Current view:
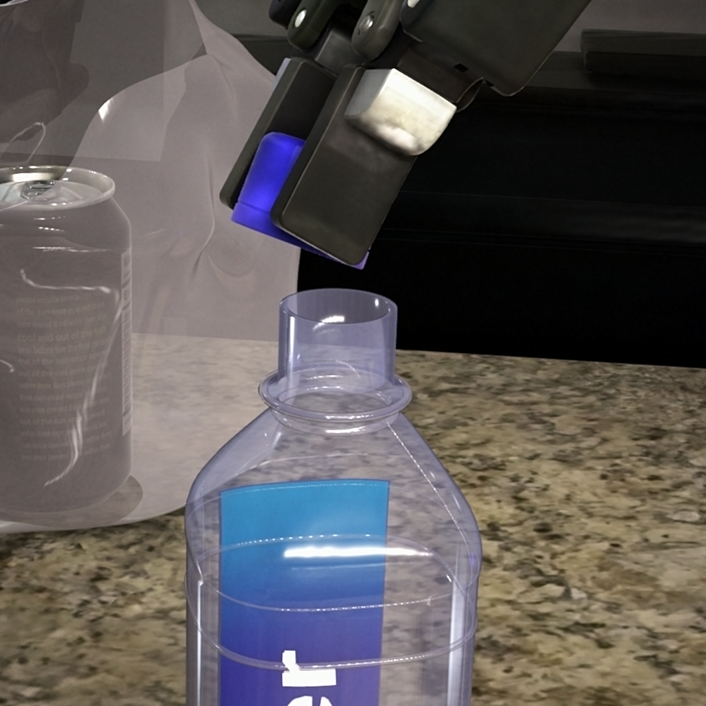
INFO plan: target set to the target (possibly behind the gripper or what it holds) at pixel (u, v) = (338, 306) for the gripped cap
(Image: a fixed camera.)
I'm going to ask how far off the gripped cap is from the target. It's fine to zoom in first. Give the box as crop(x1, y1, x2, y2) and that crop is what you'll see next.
crop(110, 80, 480, 450)
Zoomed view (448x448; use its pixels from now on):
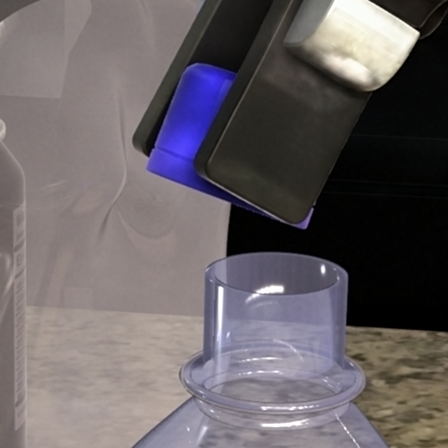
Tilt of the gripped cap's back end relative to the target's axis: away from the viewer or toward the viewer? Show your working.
If it were straight, the gripped cap would be seen about 73° from end-on
It's seen about 89° from end-on
Its back end leans 89 - 73 = 16° away from the viewer, so its bottom points toward the viewer
So: away
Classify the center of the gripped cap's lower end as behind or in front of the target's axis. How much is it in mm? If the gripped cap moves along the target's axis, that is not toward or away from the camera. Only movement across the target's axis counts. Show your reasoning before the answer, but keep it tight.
Bottom at x=225, y=199, target at x=276, y=273
Gap along the axis ≈ 9.1 mm
Pushed straight on, it lands at x=224, y=247
Its miss has a component of 24.0 px away from the viewer
Scale that way ≈ 1.77 px/mm
Offset = 24.0 / 1.77 = 13.6 mm
So: behind, 13.6 mm
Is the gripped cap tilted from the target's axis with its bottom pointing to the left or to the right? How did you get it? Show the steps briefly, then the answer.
Bottom at x=225, y=199
10 mm back along its center line: x=244, y=147
If it were straight, that would be at x=226, y=146
The difference has a component of 17.8 px to the right
At about 5.58 px/mm, that's 17.8 / 5.58 = 3.2 mm
Its back end leans asin(3.2 / 10) = 19° that way, so its bottom points to the left
So: left
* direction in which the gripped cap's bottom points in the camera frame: [-0.35, 0.94, 0.06]
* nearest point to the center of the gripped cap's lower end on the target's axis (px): x=278, y=224
